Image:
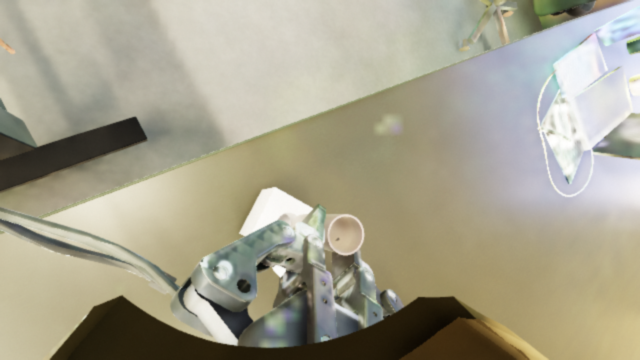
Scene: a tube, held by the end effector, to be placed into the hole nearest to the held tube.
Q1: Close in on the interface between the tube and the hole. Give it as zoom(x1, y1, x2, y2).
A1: zoom(250, 160, 360, 270)
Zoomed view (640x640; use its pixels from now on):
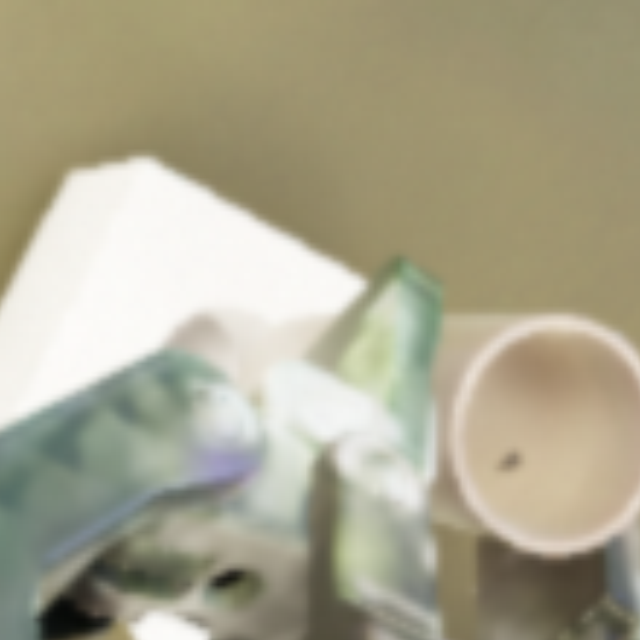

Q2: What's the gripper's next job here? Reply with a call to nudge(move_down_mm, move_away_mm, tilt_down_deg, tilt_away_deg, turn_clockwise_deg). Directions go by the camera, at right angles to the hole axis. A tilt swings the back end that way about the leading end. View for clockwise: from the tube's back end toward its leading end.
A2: nudge(0.3, -2.9, 0, 7, 0)

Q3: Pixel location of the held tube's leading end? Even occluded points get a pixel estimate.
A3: (312,395)

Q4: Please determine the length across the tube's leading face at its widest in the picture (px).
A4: 162

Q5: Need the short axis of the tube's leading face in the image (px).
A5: 152

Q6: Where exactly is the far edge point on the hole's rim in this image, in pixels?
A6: (295,394)

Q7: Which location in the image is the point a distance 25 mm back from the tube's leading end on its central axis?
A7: (364,403)

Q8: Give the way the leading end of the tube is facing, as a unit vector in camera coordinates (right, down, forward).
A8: [-0.34, 0.11, 0.93]

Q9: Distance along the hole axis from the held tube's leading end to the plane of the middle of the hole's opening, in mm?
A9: Can't tell exactly from this far: probably 22 to 52 mm. A closer look would help.

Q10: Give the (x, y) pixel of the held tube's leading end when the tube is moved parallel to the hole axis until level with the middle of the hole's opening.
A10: (241,384)

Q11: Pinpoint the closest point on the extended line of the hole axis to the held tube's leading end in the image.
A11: (295,394)

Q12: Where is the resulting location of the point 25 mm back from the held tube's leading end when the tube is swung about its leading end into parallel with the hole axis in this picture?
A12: (383,406)
